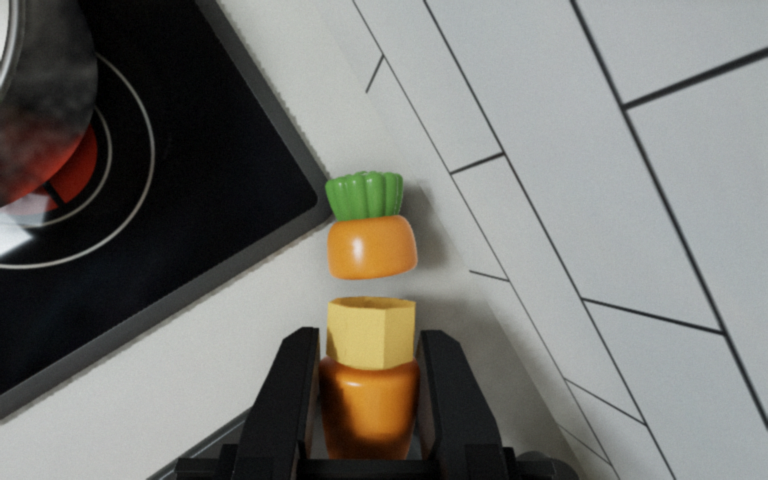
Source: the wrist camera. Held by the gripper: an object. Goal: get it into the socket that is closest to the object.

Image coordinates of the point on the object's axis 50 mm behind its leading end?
(367, 446)
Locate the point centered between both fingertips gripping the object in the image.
(371, 357)
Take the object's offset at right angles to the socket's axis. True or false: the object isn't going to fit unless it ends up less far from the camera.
False
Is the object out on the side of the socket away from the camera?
No
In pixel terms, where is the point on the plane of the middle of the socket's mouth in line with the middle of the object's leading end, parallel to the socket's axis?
(371, 282)
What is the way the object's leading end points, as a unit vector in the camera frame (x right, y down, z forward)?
[0.04, -1.00, 0.03]
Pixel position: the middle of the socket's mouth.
(374, 271)
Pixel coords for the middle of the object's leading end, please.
(373, 302)
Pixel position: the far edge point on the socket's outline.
(373, 266)
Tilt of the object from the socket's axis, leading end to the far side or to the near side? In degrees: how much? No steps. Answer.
Far side, 5 deg
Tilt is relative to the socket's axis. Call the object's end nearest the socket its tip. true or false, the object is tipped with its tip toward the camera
false
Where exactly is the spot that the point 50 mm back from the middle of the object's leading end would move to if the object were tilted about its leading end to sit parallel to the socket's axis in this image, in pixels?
(388, 437)
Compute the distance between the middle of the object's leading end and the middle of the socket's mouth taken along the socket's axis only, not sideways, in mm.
6.9 mm
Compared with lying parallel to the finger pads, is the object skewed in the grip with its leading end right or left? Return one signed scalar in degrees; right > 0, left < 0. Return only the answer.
0
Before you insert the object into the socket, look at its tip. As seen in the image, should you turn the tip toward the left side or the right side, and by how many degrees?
The left side, 9 degrees
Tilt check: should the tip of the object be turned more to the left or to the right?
left
